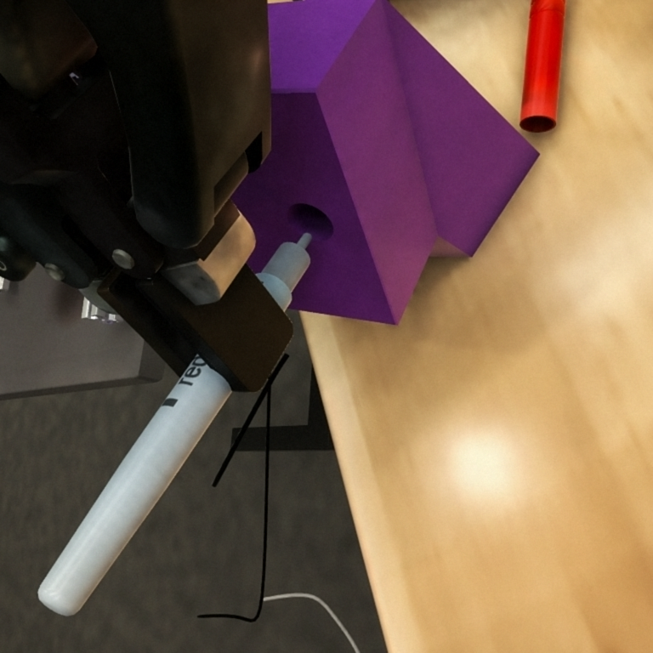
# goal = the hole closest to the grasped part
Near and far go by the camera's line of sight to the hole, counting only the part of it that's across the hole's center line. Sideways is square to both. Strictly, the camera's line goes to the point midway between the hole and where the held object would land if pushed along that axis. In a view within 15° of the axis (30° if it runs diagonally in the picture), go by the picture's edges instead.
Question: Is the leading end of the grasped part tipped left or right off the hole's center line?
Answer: Right
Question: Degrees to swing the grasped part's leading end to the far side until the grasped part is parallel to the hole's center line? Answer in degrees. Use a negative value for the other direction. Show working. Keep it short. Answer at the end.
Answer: If it were straight, the grasped part would be seen about 54° from end-on
It's seen about 49° from end-on
Its back end leans 54 - 49 = 5° to the near side, so its leading end points to the far side
=> -5
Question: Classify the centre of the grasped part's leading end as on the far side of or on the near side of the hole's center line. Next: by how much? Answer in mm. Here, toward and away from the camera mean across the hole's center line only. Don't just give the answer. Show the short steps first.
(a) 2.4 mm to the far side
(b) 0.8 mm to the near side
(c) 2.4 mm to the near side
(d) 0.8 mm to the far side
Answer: Leading end at [309, 234], hole at [310, 222]
Gap along the axis ≈ 1.8 mm
Pushed straight in, it lands at [311, 229]
Its miss has a component of 5.3 px to the far side
Scale that way ≈ 2.2 px/mm
Offset = 5.3 / 2.2 = 2.4 mm
=> a
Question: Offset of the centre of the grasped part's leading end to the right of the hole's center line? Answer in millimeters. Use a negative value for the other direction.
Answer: 1.4
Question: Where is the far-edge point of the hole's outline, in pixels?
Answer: [302, 235]
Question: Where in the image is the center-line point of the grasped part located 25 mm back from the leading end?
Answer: [266, 296]
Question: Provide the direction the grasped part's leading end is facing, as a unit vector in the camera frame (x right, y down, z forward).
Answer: [0.42, -0.70, 0.58]
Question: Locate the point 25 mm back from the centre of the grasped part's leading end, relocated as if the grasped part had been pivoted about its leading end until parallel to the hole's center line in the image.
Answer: [269, 303]
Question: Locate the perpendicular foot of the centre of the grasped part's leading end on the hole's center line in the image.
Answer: [307, 227]
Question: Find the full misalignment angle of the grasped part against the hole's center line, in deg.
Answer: 6
